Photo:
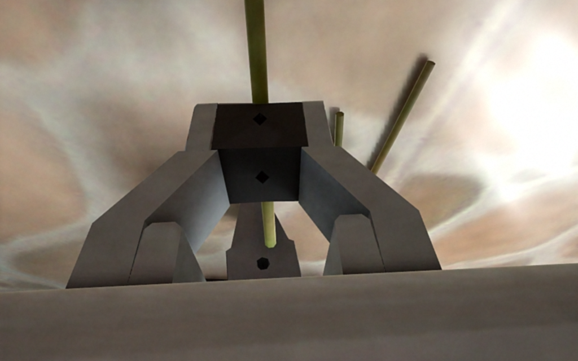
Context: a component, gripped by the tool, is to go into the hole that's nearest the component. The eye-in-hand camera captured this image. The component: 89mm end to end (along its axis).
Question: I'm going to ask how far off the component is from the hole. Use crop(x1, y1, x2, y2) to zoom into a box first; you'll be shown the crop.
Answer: crop(220, 160, 340, 280)
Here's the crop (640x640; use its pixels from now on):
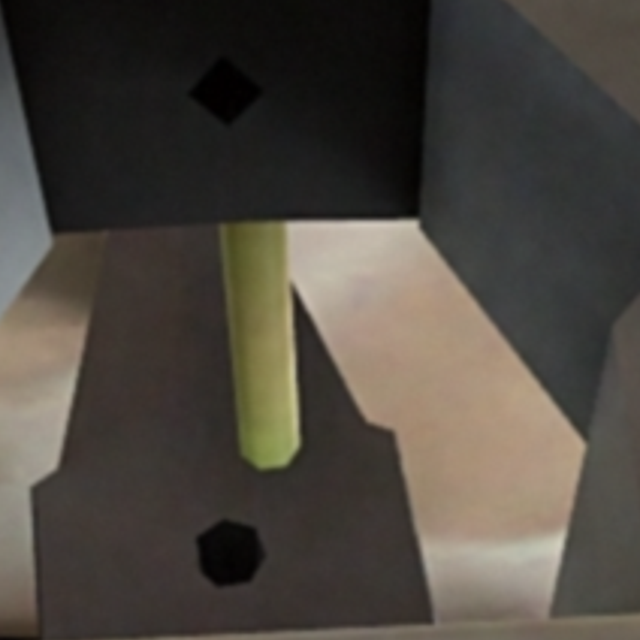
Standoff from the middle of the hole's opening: 9.6 mm
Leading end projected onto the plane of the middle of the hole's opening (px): (272, 512)

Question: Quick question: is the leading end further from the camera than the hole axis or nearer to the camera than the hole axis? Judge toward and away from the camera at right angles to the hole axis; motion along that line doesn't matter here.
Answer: Further
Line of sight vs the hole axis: 26°

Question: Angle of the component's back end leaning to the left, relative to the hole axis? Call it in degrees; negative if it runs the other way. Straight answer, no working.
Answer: 1
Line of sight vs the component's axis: 34°
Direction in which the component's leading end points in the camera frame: [0.00, 0.71, 0.71]

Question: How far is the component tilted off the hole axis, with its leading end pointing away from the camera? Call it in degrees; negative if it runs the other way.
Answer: -5

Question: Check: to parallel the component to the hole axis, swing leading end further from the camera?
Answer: Yes
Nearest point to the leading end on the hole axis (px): (222, 486)
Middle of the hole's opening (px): (229, 553)
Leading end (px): (269, 444)
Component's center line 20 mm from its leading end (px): (256, 249)
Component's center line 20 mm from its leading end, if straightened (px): (261, 271)
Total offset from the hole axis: 4.3 mm
